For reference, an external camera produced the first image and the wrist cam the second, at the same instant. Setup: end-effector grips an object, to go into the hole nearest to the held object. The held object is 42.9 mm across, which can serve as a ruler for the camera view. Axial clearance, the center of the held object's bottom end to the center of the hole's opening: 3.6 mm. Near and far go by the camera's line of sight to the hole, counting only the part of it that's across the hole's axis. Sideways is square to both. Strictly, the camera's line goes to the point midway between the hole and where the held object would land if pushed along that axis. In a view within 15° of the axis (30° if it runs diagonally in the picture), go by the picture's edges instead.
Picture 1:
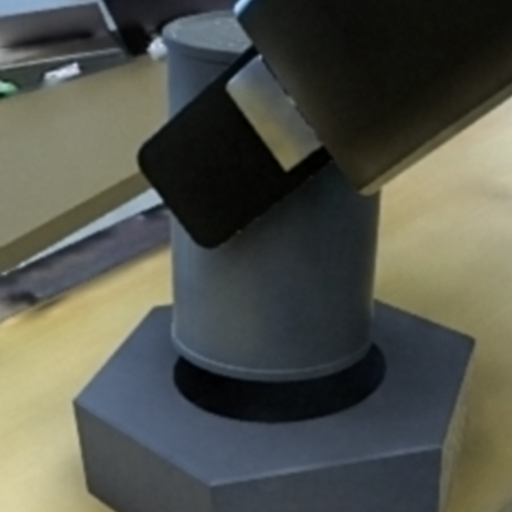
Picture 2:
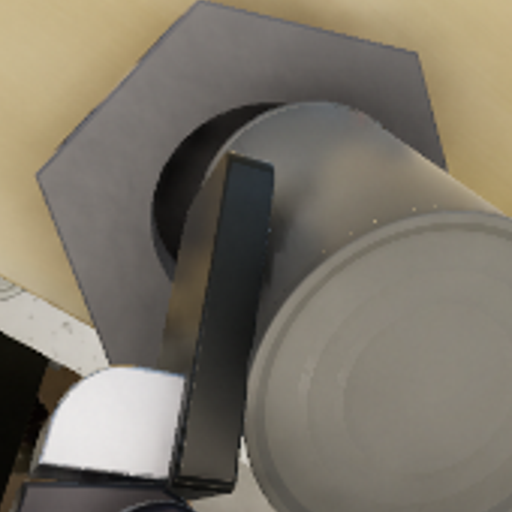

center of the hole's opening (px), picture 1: (278, 366)
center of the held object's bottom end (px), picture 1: (271, 334)
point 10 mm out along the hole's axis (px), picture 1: (277, 323)
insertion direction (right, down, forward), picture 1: [0.06, 0.82, 0.57]
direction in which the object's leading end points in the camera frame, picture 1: [0.00, 0.84, 0.54]
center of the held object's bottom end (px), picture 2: (309, 210)
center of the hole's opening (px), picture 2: (268, 216)
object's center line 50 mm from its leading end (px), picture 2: (399, 341)
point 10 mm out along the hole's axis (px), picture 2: (276, 232)
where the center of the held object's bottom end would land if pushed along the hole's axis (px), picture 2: (306, 205)
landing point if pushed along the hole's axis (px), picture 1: (272, 349)
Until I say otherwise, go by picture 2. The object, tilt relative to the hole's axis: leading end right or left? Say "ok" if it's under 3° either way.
ok
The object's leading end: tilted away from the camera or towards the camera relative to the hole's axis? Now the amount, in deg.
towards, 4°
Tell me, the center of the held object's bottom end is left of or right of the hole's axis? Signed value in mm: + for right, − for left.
7
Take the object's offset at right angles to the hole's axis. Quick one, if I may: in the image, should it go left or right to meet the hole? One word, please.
left
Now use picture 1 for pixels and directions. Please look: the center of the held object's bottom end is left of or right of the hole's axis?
left
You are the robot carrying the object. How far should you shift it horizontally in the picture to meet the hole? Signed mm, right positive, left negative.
+1 mm
